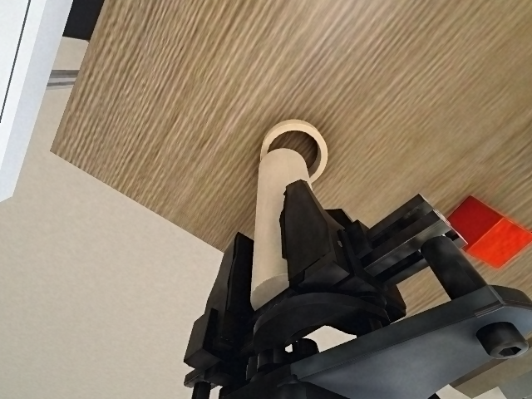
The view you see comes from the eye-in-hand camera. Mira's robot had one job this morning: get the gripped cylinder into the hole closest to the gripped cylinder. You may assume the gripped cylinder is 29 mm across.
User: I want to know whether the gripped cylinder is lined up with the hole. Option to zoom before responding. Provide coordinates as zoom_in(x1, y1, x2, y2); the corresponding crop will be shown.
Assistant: zoom_in(210, 110, 350, 250)
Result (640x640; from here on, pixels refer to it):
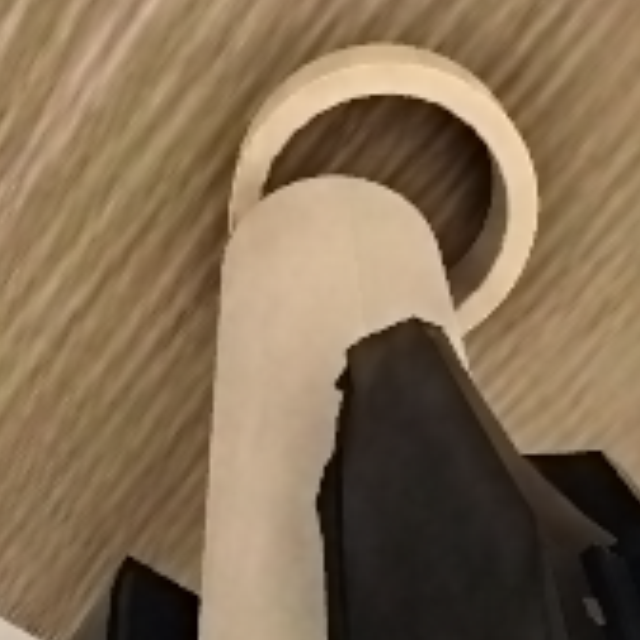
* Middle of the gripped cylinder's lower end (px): (331, 275)
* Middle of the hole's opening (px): (382, 219)
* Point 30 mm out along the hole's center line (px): (396, 299)
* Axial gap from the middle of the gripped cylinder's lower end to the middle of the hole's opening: 2.9 mm
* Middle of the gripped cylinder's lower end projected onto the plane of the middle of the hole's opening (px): (330, 268)
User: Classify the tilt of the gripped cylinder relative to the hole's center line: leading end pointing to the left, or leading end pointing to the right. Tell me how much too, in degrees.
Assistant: 1° left
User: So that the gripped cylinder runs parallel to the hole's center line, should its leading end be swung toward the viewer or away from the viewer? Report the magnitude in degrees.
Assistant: 9° away
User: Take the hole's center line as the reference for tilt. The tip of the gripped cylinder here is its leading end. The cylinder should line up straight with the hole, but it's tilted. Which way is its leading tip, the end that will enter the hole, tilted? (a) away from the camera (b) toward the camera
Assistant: b
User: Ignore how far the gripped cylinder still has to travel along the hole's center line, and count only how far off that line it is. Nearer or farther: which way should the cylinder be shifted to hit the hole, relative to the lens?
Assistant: Nearer
